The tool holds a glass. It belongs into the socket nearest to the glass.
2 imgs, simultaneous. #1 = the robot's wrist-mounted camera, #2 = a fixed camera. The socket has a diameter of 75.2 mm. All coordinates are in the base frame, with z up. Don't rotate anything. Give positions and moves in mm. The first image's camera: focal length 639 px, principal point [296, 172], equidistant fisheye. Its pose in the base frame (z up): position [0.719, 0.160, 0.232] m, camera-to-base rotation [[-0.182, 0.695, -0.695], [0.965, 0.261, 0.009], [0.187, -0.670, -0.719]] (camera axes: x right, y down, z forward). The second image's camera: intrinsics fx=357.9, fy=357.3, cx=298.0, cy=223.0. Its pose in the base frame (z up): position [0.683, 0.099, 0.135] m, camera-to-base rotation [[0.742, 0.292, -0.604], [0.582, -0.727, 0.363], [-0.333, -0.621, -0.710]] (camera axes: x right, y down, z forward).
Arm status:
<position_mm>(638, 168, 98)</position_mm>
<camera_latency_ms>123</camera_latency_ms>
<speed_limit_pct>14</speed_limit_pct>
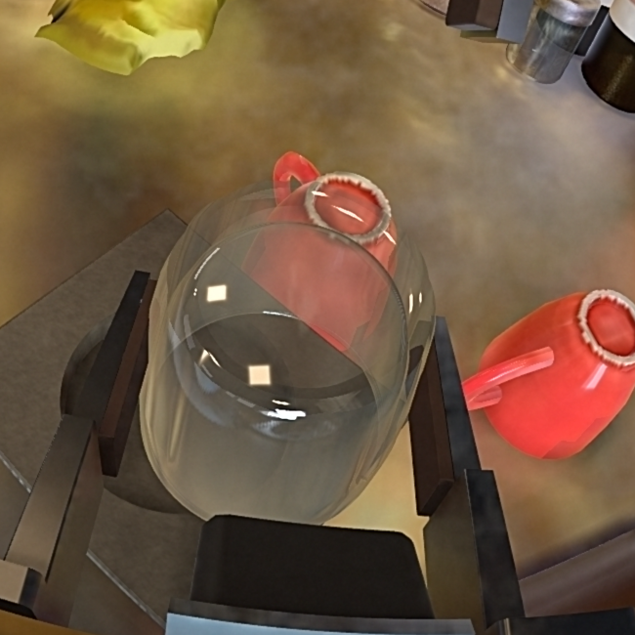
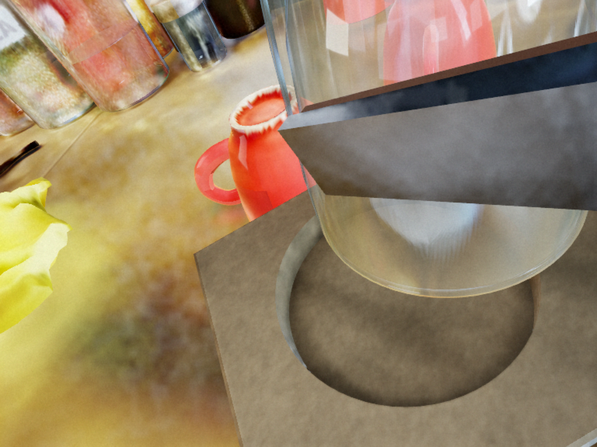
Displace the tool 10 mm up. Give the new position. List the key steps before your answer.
Now at (638, 168, 98)
Move by (0, 0, 10)
x: 638 + 0 = 638
y: 168 + 0 = 168
z: 98 + 10 = 108
Final answer: (638, 168, 108)
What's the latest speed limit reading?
14%
